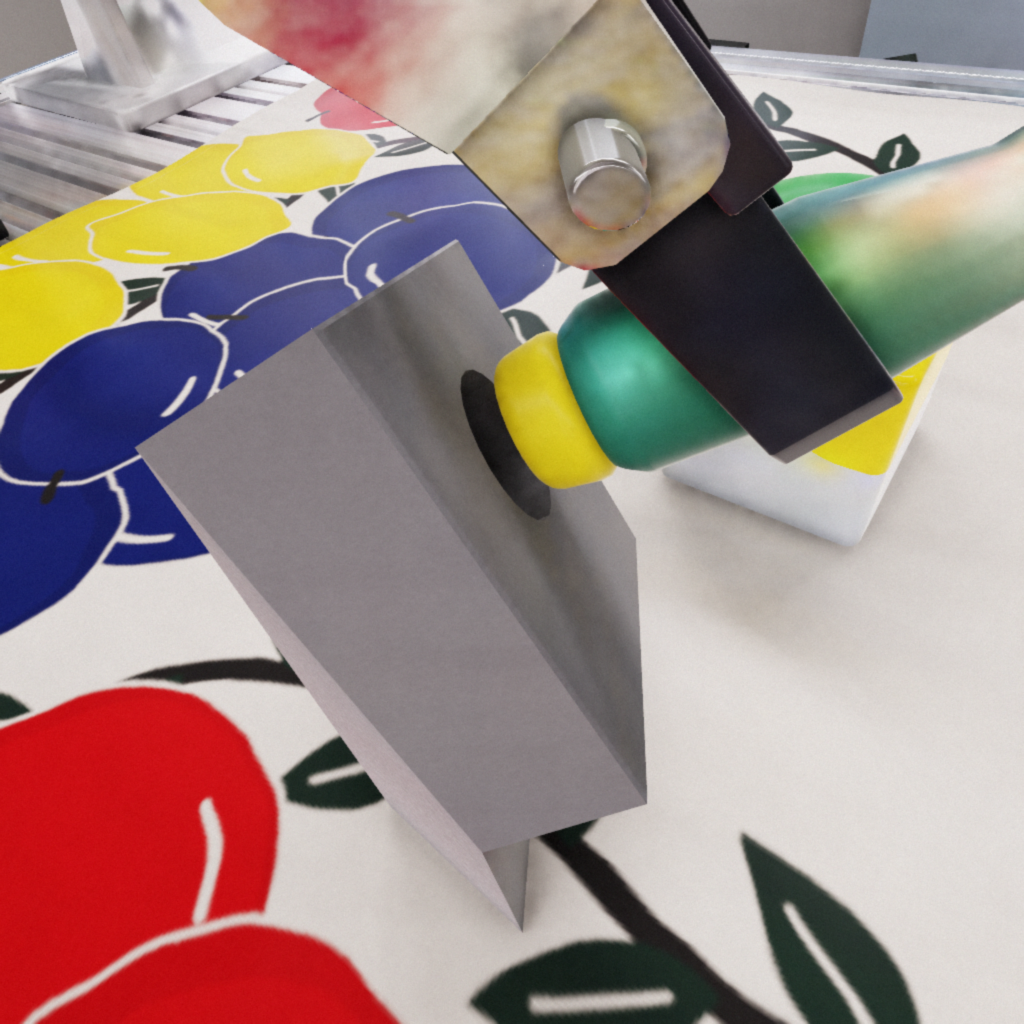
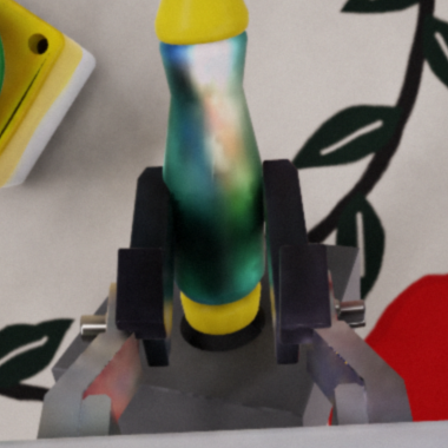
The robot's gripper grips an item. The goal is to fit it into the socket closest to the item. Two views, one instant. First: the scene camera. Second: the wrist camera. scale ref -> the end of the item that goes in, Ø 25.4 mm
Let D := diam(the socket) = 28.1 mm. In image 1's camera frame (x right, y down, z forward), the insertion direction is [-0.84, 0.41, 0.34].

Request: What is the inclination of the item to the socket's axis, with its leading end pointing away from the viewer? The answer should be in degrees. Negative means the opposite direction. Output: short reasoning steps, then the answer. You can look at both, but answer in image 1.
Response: Leading end at (523, 428)
50 mm back along its center line: (830, 285)
If it were straight, that would be at (824, 268)
The difference has a component of 1.5 px away from the viewer
At about 1.18 px/mm, that's 1.5 / 1.18 = 1.3 mm
Its back end leans asin(1.3 / 50) = 1° that way, so its leading end points toward the viewer
Final answer: -1

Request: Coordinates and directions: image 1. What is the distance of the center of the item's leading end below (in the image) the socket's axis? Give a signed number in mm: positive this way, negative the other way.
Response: -1.2

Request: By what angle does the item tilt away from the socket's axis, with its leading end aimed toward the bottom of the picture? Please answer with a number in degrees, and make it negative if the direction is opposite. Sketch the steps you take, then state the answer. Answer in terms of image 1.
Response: Leading end at (523, 428)
50 mm back along its center line: (830, 285)
If it were straight, that would be at (824, 268)
The difference has a component of 17.3 px toward the bottom of the picture
At about 7.08 px/mm, that's 17.3 / 7.08 = 2.4 mm
Its back end leans asin(2.4 / 50) = 3° that way, so its leading end points toward the top of the picture
Final answer: -3

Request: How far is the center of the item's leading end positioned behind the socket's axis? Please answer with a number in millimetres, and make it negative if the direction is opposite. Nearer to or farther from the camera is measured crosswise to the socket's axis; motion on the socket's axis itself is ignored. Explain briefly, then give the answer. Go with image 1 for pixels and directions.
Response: Image 1: leading end at (523, 428), socket at (508, 444)
Image 2: leading end at (222, 315), socket at (222, 321)
Let g be the gap along the axis, d the offset away from image 1's camera, and s the offset downward in image 1
s ≈ -1.2 mm
In image 1 it looks 3.4 mm out along the axis: 0.95 g + 0.31 d = 3.4
In image 2 it looks 0.2 mm across the axis (right is positive): -0.75 d + 0.66 s = 0.2
Solving: g = 4.0 mm, d = -1.3 mm
Final answer: -1.3
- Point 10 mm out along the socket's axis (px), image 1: (559, 417)
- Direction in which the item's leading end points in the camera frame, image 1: [-0.87, 0.37, 0.32]
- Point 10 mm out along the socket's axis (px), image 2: (219, 296)
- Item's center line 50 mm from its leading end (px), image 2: (203, 170)
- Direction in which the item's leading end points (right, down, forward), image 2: [0.11, 0.86, 0.49]
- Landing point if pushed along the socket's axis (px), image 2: (224, 325)
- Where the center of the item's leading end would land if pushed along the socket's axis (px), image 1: (503, 439)
